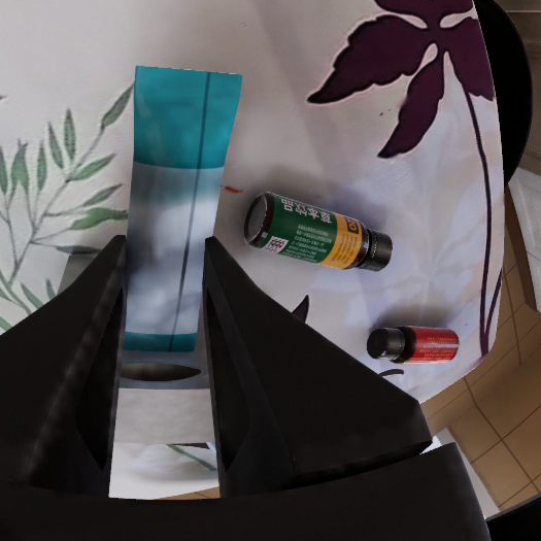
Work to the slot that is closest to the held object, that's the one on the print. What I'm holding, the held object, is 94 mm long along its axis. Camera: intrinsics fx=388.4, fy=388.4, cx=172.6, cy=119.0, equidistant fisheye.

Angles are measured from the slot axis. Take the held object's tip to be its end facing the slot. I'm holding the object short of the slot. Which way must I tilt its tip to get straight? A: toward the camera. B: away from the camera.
A

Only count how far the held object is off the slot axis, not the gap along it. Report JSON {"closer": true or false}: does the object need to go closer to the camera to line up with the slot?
{"closer": true}

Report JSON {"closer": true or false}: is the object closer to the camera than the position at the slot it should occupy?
{"closer": false}

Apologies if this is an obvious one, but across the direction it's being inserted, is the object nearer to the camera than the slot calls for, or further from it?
further
